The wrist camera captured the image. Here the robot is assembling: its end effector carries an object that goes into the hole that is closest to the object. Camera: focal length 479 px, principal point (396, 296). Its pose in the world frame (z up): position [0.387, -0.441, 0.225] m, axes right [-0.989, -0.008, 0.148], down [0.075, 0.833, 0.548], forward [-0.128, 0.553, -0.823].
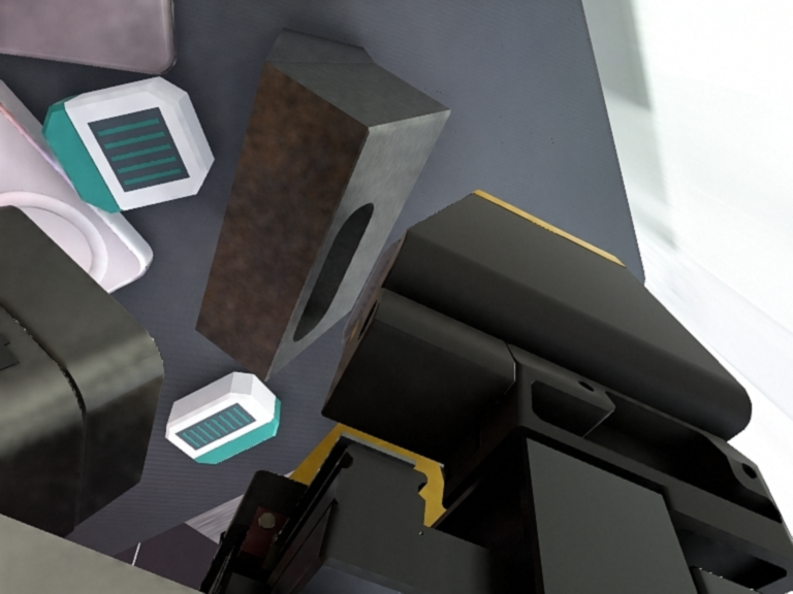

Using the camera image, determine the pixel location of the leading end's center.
(367, 288)

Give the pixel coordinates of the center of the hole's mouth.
(332, 276)

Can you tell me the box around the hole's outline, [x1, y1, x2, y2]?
[293, 202, 373, 341]

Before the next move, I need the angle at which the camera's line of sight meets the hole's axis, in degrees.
74

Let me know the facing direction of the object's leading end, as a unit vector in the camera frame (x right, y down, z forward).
[-0.80, -0.58, 0.17]

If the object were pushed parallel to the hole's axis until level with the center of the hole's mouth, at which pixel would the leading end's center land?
(336, 267)

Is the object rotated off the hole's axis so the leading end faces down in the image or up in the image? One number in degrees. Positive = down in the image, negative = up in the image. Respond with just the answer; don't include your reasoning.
-1

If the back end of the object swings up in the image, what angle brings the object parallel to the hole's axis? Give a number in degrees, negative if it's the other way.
1

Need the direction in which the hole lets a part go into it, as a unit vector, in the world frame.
[0.74, -0.39, -0.55]

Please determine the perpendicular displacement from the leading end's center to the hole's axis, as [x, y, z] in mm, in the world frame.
[1.7, 3.5, -0.1]

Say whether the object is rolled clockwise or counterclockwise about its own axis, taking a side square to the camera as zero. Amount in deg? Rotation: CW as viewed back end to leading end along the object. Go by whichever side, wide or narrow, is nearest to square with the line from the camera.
36° counterclockwise

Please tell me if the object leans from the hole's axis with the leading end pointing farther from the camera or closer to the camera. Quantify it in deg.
2° farther

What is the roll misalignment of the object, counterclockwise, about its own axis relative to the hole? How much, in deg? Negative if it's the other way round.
1

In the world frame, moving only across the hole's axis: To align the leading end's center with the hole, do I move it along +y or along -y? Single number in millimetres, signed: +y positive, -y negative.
3.5

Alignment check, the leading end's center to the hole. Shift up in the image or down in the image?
down

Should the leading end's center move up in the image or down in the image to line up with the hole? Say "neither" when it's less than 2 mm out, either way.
down

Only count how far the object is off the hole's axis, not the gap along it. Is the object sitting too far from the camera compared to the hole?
No
